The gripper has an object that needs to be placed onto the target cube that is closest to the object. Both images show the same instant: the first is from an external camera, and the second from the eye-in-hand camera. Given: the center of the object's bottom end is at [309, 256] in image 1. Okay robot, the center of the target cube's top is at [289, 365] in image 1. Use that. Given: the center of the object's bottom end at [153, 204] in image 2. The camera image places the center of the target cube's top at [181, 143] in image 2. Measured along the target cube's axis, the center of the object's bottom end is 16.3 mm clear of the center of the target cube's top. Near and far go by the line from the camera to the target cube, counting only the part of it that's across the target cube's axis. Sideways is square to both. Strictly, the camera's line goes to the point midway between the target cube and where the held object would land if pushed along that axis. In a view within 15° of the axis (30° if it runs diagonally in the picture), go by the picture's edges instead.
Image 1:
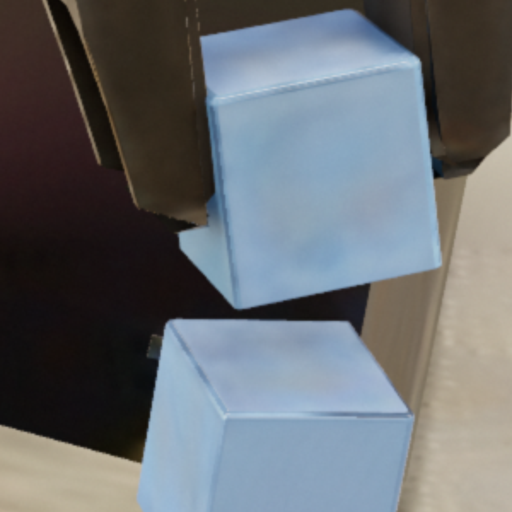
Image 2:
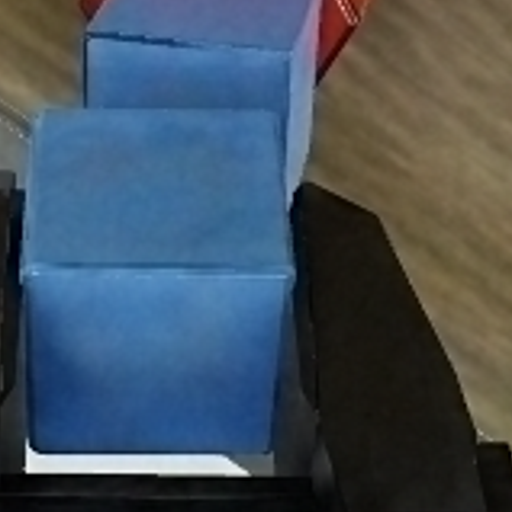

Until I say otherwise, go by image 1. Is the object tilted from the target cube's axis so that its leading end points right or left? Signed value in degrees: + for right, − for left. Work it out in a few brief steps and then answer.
Leading end at [309, 256]
20 mm back along its center line: [293, 117]
If it were straight, that would be at [334, 122]
The difference has a component of 41.5 px left
At about 7.43 px/mm, that's 41.5 / 7.43 = 5.6 mm
Its rear end leans asin(5.6 / 20) = 16° that way, so its leading end points right
Answer: 16
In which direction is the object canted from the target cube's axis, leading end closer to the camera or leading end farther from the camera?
Closer
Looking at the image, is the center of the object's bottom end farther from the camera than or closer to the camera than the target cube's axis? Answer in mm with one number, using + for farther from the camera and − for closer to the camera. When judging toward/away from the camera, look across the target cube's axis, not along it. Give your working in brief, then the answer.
Image 1: leading end at [309, 256], target cube at [289, 365]
Image 2: leading end at [153, 204], target cube at [181, 143]
Let g be the gap along the axis, d the offset away from image 1's camera, and s the offset to the right in image 1
s ≈ -0.1 mm
In image 1 it looks 15.0 mm out along the axis: 0.91 g + 0.42 d = 15.0
In image 2 it looks 8.5 mm out along the axis: 0.5 g + 0.87 d - 0.02 s = 8.5
Solving: g = 16.3 mm, d = 0.4 mm
Answer: 0.4
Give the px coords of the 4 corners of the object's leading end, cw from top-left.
[177, 246], [378, 206], [445, 267], [236, 311]
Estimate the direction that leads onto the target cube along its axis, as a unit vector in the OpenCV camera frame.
[-0.17, 0.91, 0.38]
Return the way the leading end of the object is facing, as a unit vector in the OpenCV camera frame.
[0.11, 0.94, 0.32]
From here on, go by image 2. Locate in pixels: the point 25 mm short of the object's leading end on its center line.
[154, 342]
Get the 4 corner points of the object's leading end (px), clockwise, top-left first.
[31, 106], [278, 109], [262, 293], [38, 291]
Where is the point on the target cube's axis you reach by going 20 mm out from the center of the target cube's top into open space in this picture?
[146, 216]
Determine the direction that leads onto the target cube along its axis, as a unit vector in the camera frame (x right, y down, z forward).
[0.21, -0.51, 0.83]
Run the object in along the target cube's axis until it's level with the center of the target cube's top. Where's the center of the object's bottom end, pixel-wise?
[181, 146]
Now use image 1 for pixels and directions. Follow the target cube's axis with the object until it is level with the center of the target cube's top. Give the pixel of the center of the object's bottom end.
[289, 363]
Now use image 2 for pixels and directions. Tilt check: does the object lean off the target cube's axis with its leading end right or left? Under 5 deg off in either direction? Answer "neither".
Left
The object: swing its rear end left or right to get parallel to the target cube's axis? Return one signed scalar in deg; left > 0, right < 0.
16
